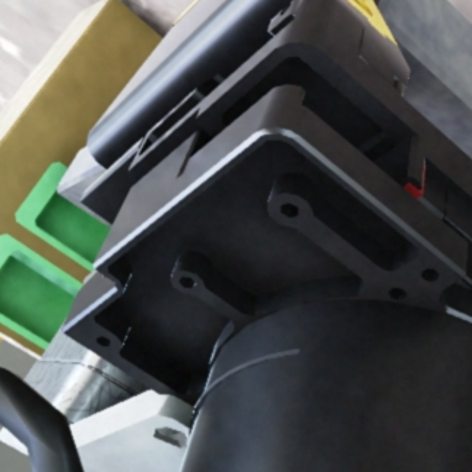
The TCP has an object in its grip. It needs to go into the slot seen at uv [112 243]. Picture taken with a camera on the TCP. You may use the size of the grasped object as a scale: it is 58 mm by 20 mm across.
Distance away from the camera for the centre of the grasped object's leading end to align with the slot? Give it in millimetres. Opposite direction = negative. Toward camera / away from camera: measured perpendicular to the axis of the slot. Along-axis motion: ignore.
-1.7

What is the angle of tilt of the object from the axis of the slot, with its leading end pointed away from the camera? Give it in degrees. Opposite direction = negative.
-3

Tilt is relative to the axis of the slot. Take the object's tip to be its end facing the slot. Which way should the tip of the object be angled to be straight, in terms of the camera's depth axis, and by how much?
Away from the camera, 3°

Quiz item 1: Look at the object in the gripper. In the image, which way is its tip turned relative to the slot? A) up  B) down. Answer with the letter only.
B

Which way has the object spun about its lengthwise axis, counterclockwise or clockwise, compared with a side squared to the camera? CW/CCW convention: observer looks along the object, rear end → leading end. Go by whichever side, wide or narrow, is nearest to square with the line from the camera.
Counterclockwise

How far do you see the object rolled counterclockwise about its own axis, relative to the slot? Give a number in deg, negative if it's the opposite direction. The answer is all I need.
1
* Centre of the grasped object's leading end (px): (130, 213)
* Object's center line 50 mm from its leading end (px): (197, 184)
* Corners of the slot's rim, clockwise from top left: (66, 175), (184, 261), (155, 307), (32, 223)
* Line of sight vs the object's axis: 28°
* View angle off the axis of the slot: 21°
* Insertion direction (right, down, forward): [-0.58, 0.06, 0.81]
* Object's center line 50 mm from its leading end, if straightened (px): (189, 214)
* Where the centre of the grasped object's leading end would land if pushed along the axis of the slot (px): (119, 213)
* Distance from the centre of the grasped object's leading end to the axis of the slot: 11.9 mm
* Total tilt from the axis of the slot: 12°
